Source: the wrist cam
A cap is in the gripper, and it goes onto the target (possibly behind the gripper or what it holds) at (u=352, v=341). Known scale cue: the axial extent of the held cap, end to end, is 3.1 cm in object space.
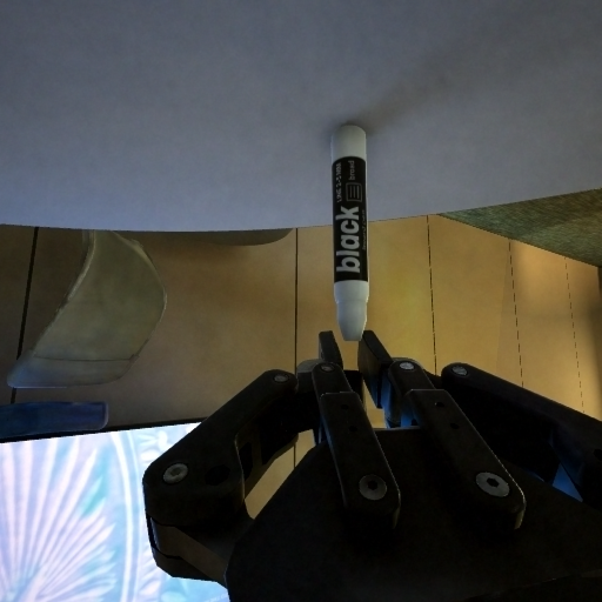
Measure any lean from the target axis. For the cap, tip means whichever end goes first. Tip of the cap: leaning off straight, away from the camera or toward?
Toward
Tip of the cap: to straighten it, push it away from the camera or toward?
Away
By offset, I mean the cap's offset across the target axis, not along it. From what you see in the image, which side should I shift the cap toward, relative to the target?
The right
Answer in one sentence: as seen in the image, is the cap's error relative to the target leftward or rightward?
Its error is leftward.
